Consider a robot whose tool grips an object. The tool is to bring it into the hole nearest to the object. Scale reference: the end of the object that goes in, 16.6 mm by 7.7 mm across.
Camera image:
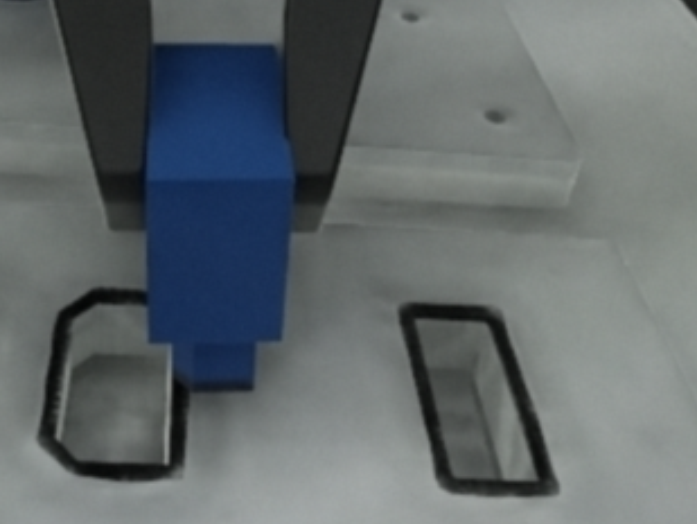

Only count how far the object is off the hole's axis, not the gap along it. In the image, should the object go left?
Yes
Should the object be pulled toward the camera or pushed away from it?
pulled
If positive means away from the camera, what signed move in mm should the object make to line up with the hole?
-2.4 mm
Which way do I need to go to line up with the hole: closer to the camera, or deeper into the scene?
Closer to the camera.
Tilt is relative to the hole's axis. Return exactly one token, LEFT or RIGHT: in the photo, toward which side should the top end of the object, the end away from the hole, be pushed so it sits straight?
RIGHT
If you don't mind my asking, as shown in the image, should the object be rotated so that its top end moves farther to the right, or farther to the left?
Its top end should move 4.5° farther to the right.
